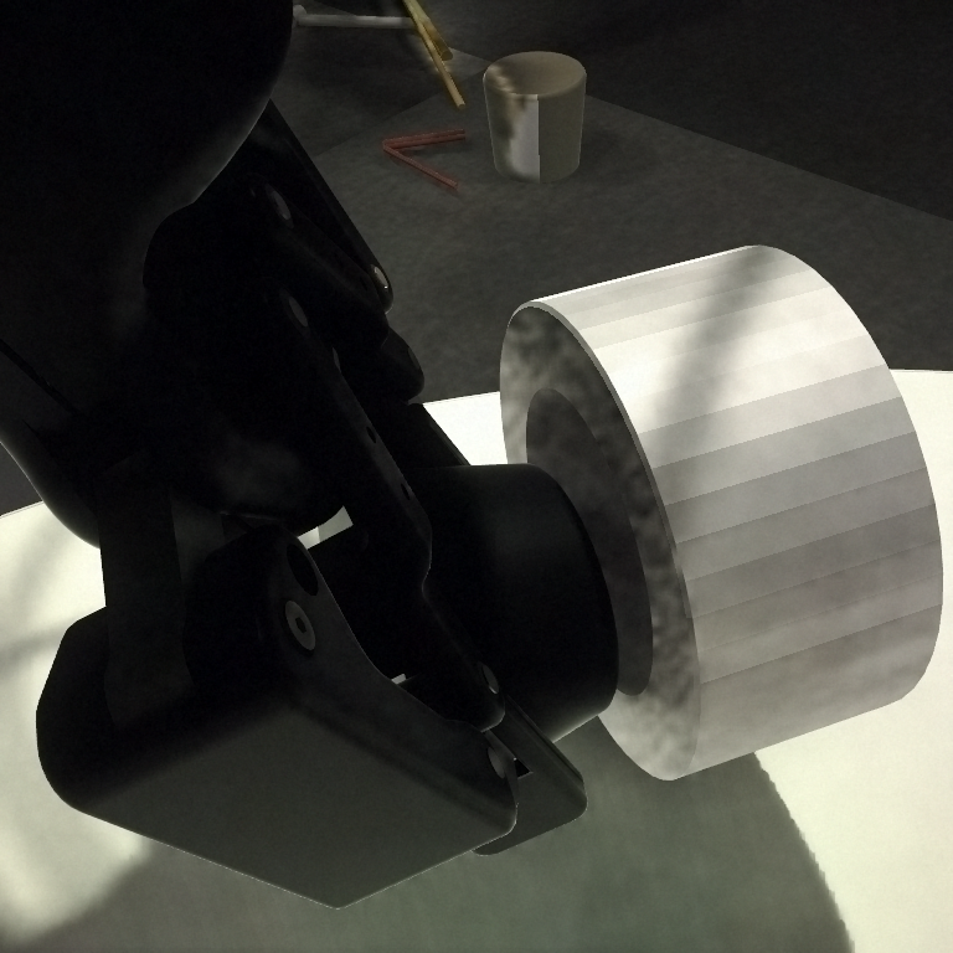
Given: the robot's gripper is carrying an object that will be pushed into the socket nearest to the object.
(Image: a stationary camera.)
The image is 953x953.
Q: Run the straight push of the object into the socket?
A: No. Tilt the object's rear end 3° away from the camera, pivoting on its leading end. Shift the object 6.6 mm up in the image and 4.8 mm towards the camera. Then guide it straight in.
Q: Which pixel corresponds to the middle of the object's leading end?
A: [563, 586]
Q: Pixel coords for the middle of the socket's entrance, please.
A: [583, 541]
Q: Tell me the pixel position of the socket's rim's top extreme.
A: [537, 391]
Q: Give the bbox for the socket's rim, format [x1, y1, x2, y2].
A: [526, 387, 652, 695]
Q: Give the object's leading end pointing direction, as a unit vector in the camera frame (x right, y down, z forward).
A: [0.93, -0.26, 0.26]
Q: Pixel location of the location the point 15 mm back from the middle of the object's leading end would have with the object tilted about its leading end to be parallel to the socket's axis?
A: [486, 609]
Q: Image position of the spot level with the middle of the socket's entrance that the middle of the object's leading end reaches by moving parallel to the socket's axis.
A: [587, 578]
